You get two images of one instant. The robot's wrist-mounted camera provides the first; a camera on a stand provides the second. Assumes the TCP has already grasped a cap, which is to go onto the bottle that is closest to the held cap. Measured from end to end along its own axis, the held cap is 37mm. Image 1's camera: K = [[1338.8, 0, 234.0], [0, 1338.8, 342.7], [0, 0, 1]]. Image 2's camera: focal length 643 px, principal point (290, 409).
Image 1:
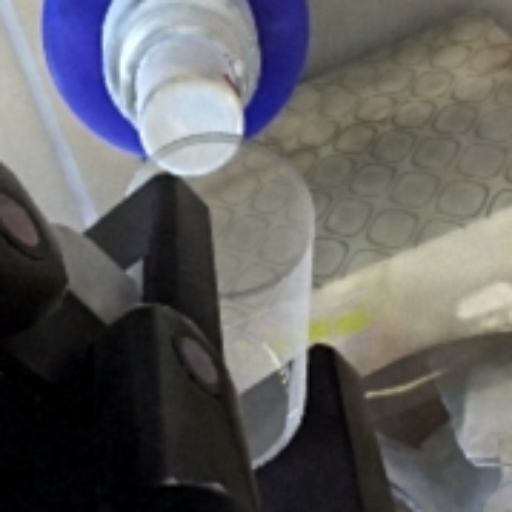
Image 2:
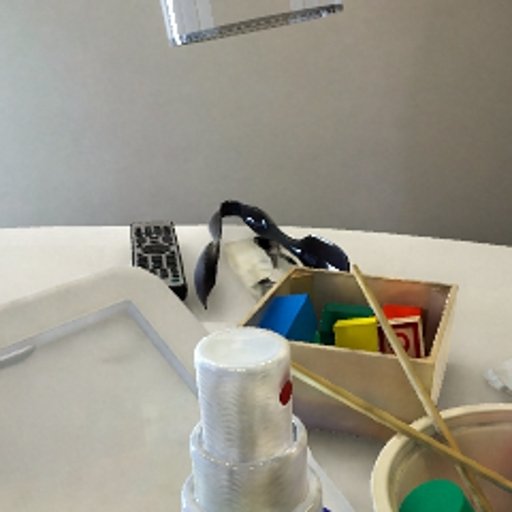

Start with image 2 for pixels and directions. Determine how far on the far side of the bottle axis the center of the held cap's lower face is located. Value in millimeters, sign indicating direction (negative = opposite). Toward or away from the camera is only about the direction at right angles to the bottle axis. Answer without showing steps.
1.1
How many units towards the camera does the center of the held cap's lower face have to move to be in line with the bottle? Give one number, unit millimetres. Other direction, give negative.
1.1
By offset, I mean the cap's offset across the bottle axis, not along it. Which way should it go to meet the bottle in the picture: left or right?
Left
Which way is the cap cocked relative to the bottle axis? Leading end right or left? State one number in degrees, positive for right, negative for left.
10
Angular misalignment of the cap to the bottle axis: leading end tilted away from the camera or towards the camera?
Towards
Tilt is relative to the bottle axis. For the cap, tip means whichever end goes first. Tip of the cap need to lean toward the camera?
No
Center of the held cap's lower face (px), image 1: (218, 218)
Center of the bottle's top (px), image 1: (192, 127)
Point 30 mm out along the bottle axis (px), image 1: (203, 201)
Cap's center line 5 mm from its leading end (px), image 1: (216, 239)
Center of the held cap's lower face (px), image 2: (256, 29)
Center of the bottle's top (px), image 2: (242, 345)
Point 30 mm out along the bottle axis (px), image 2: (233, 155)
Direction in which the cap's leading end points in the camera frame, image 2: [0.17, 0.86, 0.49]
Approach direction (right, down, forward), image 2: [0.00, 0.85, 0.53]
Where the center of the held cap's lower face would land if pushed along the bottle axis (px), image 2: (265, 341)
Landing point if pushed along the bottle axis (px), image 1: (197, 102)
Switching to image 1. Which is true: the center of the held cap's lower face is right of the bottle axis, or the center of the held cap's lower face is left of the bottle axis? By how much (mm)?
1.5 mm right
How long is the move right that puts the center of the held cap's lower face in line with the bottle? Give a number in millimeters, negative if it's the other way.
-1.5
